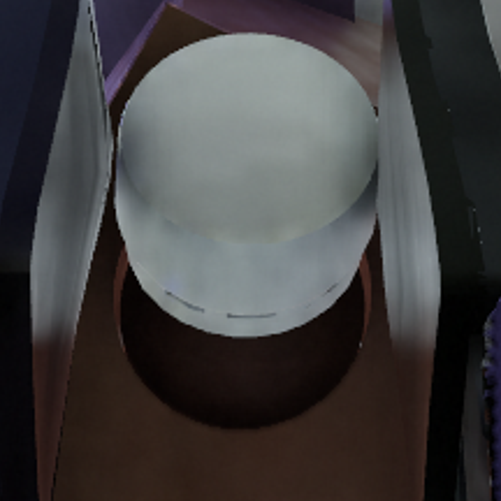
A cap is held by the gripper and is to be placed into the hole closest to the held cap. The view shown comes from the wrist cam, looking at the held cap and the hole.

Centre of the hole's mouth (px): (242, 290)
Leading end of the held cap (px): (245, 228)
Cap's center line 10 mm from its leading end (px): (249, 157)
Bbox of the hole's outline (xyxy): [113, 162, 370, 428]
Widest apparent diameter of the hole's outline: 267 px
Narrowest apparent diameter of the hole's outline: 256 px
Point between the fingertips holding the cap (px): (250, 77)
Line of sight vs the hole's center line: 10°
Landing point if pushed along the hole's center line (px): (245, 248)
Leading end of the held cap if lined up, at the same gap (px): (242, 273)

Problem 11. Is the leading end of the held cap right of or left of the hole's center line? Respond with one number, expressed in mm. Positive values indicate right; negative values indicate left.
0.1

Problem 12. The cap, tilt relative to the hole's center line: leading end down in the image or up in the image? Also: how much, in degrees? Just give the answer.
22° down

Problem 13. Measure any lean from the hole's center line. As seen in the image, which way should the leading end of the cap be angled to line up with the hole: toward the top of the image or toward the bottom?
top

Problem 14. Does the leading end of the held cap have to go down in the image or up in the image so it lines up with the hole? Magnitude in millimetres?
3.7 mm down

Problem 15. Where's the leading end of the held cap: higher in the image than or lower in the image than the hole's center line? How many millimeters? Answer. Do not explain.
3.7 mm higher
